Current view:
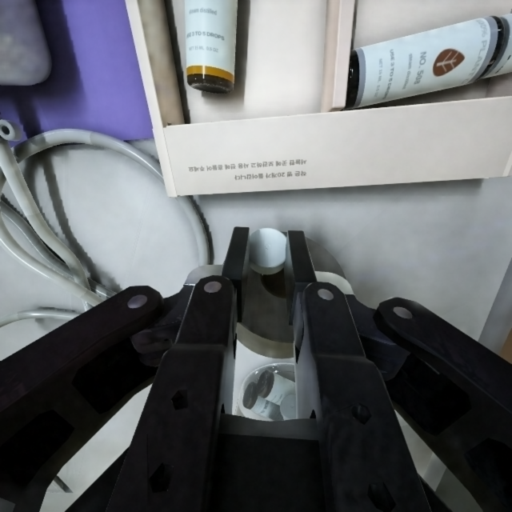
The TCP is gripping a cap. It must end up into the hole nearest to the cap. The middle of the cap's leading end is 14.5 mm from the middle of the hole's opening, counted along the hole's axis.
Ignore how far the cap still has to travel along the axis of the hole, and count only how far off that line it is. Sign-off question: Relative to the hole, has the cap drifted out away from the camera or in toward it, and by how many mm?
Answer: Out away from the camera, 1.5 mm

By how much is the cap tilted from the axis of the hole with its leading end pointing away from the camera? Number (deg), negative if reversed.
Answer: 15

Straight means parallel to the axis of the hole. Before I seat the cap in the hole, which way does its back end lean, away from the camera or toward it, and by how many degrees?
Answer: Toward the camera, by 15 degrees.

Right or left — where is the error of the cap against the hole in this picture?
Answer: Left

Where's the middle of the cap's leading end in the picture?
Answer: (266, 254)

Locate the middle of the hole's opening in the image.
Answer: (283, 277)

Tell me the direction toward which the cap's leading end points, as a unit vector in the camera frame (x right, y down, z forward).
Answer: [0.00, 0.39, 0.92]

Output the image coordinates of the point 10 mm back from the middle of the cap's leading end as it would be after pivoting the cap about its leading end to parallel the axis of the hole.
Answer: (268, 242)

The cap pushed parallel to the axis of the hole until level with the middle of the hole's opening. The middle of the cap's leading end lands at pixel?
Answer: (264, 270)
